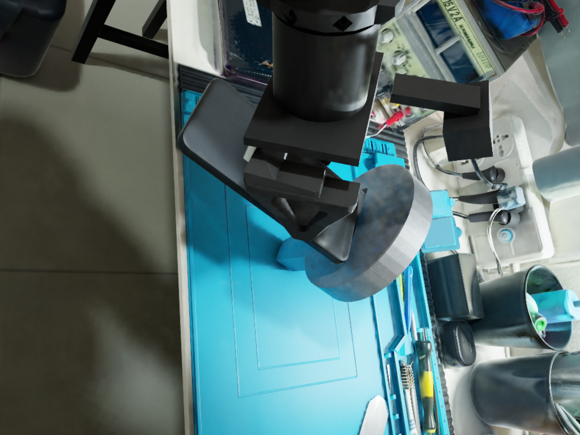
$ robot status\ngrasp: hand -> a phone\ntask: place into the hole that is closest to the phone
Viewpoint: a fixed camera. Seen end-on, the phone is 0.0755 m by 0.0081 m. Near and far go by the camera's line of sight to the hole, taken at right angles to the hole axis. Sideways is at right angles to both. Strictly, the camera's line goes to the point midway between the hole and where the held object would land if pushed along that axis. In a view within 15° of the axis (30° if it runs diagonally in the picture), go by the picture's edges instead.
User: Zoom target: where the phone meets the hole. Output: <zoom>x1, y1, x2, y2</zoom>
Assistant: <zoom>110, 60, 400, 350</zoom>
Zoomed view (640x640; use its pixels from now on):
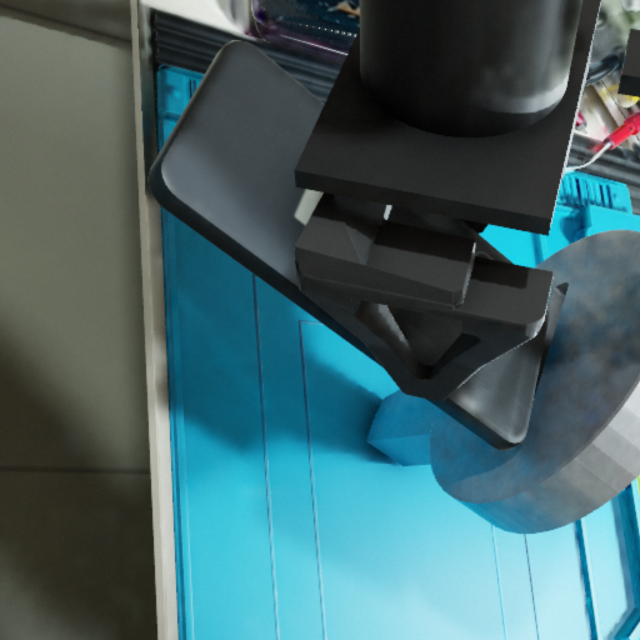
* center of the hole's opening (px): [538, 359]
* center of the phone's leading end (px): [533, 374]
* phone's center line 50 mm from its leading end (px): [437, 298]
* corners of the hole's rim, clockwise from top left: [554, 286], [570, 280], [520, 441], [504, 446]
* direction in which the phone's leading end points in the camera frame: [0.73, 0.55, 0.41]
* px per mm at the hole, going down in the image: 2.6
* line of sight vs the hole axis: 60.6 degrees
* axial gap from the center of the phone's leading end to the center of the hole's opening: 2.6 mm
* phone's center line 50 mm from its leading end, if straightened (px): [436, 298]
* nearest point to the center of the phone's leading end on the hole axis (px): [533, 355]
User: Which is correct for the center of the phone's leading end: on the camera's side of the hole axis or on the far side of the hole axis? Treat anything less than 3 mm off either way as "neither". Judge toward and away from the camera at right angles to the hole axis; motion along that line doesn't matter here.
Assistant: camera's side
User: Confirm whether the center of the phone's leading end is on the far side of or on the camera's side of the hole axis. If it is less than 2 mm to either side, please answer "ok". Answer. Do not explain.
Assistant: camera's side
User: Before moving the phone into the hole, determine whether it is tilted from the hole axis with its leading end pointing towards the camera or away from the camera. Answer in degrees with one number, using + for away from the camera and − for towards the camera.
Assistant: 1.3
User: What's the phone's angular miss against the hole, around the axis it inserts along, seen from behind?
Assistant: 6.9 degrees counterclockwise
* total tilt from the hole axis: 1.3 degrees
